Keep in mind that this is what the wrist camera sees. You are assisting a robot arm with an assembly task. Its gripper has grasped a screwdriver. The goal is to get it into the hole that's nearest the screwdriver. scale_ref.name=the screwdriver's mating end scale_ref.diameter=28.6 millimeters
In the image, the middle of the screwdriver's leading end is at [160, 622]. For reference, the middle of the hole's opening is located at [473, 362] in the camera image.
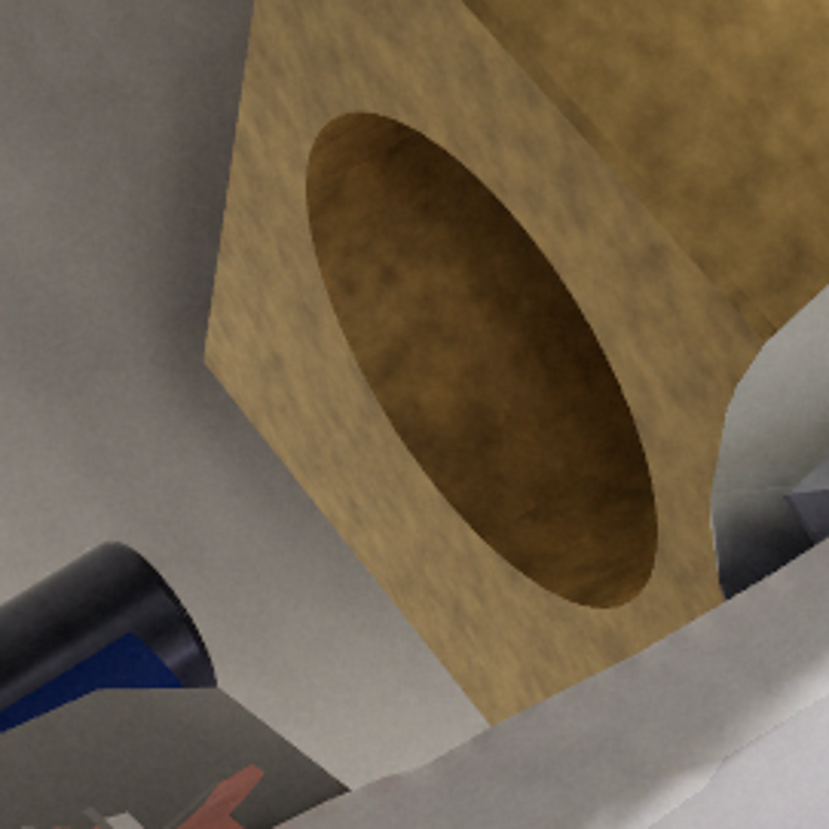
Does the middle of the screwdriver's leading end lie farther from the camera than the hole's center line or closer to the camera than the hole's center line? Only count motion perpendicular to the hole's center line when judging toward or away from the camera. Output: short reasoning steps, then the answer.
Leading end at [160, 622], hole at [473, 362]
Gap along the axis ≈ 23.1 mm
Pushed straight in, it lands at [514, 407]
Its miss has a component of 11.5 px closer to the camera
Scale that way ≈ 7.32 px/mm
Offset = 11.5 / 7.32 = 1.6 mm
Answer: closer
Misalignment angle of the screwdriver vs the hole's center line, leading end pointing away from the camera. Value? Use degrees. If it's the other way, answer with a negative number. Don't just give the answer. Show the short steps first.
If it were straight, the screwdriver would be seen about 74° from end-on
It's seen about 73° from end-on
Its tail end leans 74 - 73 = 1° closer to the camera, so its leading end points farther from the camera
Answer: 1
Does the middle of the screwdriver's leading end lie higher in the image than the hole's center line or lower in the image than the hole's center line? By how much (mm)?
lower, 3.2 mm
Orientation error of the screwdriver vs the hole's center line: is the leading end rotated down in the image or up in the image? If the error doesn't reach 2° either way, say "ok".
ok
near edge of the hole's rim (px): [575, 298]
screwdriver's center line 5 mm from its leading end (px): [82, 671]
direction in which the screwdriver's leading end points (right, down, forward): [0.84, -0.48, 0.27]
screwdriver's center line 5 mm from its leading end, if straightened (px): [81, 670]
